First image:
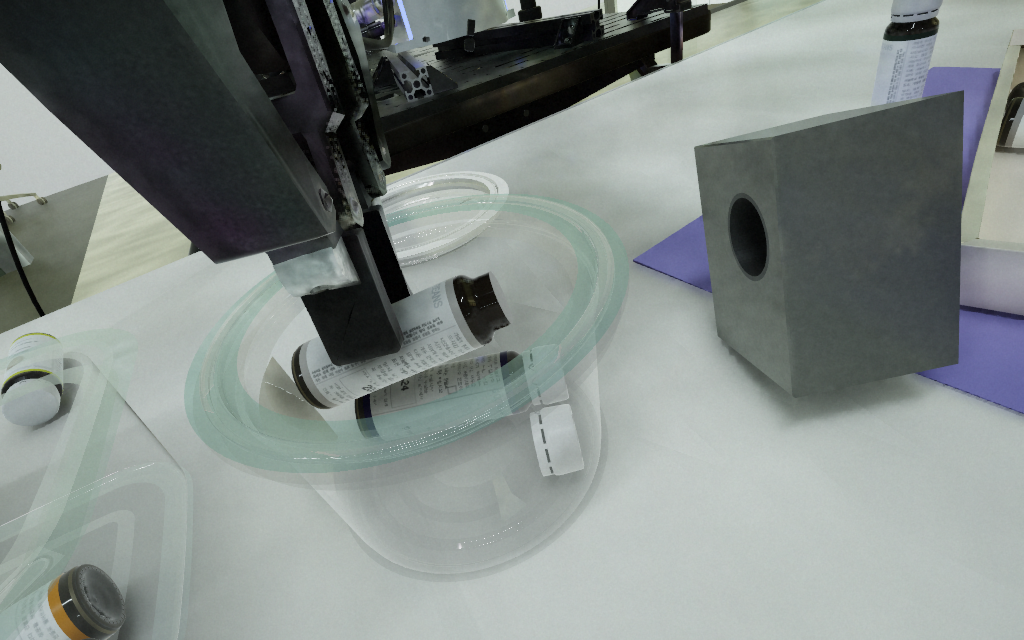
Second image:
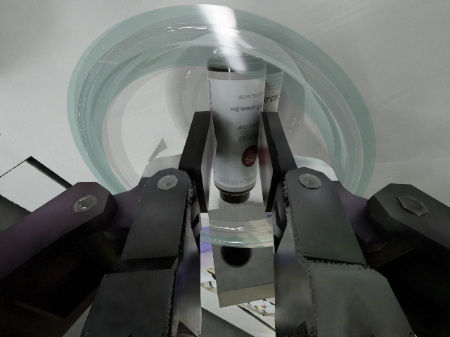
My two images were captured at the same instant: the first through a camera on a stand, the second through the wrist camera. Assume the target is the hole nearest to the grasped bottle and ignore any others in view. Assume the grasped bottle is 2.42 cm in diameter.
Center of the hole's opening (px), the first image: (747, 237)
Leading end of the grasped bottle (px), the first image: (501, 297)
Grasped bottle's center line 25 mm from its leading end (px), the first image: (431, 327)
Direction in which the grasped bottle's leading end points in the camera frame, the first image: [0.91, -0.38, -0.15]
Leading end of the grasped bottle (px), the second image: (234, 193)
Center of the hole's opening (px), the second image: (236, 250)
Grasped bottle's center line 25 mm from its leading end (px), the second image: (235, 156)
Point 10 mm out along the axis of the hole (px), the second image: (236, 245)
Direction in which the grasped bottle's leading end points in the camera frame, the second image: [0.02, 0.84, 0.54]
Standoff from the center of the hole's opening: 79.0 mm
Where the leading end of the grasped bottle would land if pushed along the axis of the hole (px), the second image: (233, 250)
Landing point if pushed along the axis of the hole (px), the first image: (750, 239)

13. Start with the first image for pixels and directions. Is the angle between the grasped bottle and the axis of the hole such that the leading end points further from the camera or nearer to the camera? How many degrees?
4.4° nearer

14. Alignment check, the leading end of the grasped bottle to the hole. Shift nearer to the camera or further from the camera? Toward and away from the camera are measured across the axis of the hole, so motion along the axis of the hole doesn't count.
Further

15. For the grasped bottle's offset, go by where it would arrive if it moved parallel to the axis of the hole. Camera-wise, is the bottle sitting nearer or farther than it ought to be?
nearer

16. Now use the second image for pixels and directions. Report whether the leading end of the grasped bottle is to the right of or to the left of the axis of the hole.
Left
